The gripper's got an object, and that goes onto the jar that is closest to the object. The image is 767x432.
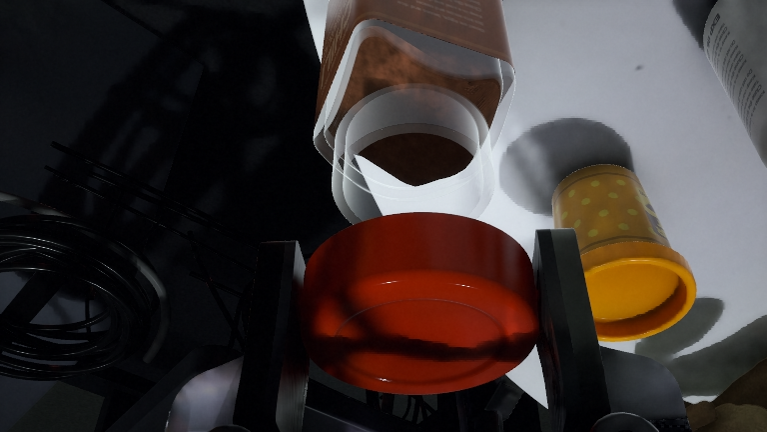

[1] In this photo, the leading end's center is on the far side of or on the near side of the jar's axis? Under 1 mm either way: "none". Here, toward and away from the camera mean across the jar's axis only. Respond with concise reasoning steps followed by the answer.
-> Leading end at x=418, y=281, jar at x=413, y=188
Gap along the axis ≈ 35.1 mm
Pushed straight on, it lands at x=414, y=162
Its miss has a component of 26.0 px to the near side
Scale that way ≈ 3.23 px/mm
Offset = 26.0 / 3.23 = 8.0 mm
Final answer: Near side
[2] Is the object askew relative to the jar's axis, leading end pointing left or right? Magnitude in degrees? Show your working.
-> Leading end at x=418, y=281
10 mm back along its center line: x=419, y=326
If it were straight, that would be at x=419, y=323
The difference has a component of 0.1 px right
At about 5.39 px/mm, that's 0.1 / 5.39 = 0.0 mm
Its back end leans asin(0.0 / 10) = 0° that way
Final answer: 0°
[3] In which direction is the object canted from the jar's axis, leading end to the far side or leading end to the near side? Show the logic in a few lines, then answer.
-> If it were straight, the object would be seen about 50° from end-on
It's seen about 57° from end-on
Its back end leans 57 - 50 = 7° to the far side, so its leading end points to the near side
Final answer: Near side
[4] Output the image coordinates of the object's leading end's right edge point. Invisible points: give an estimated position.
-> x=533, y=278
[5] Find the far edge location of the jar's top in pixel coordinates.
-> x=415, y=244
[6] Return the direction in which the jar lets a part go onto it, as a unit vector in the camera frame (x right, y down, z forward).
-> [0.01, -0.71, 0.70]
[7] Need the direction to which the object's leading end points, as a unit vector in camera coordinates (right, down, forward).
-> [0.00, -0.79, 0.62]
